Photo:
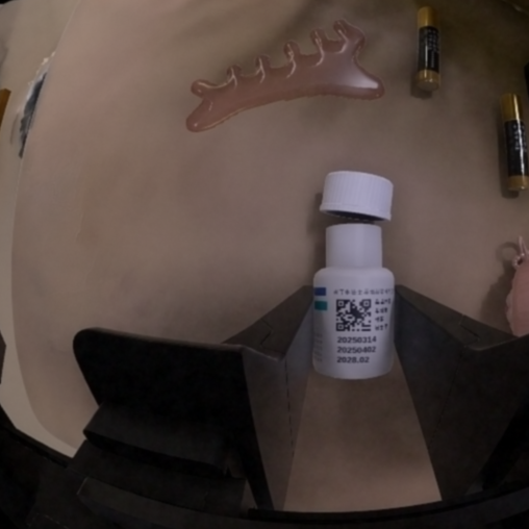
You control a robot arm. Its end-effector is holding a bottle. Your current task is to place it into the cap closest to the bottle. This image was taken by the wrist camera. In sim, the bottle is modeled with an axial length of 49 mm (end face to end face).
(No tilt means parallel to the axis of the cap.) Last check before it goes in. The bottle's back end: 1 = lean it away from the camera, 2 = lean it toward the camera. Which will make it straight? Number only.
1
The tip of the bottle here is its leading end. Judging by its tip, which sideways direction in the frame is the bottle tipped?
Left
